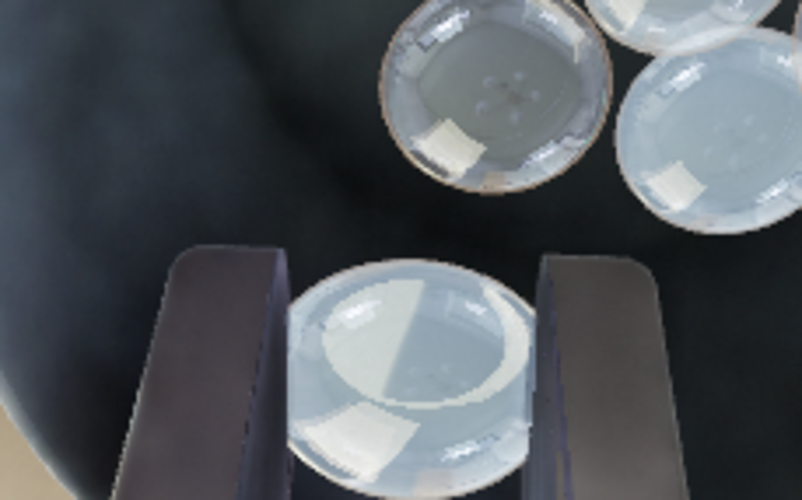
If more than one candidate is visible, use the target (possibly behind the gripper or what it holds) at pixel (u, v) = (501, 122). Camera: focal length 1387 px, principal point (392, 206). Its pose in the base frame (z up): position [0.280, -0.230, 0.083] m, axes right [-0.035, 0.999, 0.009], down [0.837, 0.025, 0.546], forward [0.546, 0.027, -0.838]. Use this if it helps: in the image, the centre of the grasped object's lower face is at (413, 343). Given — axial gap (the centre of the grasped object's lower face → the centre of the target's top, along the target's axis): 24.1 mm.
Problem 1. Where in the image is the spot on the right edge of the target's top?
(573, 115)
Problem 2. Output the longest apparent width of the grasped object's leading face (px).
273 px
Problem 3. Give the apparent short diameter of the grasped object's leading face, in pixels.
187 px
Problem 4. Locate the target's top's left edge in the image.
(428, 129)
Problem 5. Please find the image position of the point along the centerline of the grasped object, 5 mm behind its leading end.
(410, 401)
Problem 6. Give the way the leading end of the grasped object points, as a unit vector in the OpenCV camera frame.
[0.05, -0.66, 0.75]
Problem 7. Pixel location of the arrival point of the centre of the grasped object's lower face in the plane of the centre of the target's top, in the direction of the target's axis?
(407, 155)
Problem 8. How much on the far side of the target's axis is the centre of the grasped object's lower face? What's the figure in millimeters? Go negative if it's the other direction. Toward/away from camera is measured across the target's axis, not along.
2.2
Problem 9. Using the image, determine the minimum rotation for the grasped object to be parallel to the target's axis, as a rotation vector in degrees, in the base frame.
[-3, -8, 0]
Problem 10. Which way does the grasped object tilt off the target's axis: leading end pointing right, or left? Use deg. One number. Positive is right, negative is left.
4
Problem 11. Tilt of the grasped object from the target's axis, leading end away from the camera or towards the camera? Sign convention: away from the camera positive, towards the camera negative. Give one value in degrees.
-8
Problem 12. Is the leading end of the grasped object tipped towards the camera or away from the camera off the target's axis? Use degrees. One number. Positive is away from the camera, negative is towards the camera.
-8
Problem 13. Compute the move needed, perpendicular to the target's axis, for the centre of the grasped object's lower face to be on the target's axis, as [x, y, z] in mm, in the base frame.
[-3.3, 7.3, 0.0]
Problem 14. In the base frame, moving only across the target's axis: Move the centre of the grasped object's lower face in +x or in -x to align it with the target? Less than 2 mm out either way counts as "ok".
-x
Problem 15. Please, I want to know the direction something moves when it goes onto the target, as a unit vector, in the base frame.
[0.00, 0.00, -1.00]
